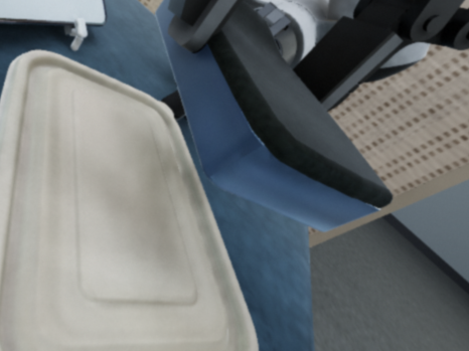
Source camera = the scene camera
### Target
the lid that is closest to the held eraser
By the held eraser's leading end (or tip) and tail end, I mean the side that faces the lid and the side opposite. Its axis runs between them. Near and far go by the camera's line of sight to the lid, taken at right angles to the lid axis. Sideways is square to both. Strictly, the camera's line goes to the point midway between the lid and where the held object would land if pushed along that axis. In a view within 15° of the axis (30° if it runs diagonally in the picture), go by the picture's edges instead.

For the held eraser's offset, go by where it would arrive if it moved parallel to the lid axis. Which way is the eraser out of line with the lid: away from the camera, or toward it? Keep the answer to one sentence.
It is out of line away from the camera.
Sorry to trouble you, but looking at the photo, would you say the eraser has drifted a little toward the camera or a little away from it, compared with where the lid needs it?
away
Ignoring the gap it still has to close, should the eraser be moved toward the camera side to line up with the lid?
Yes
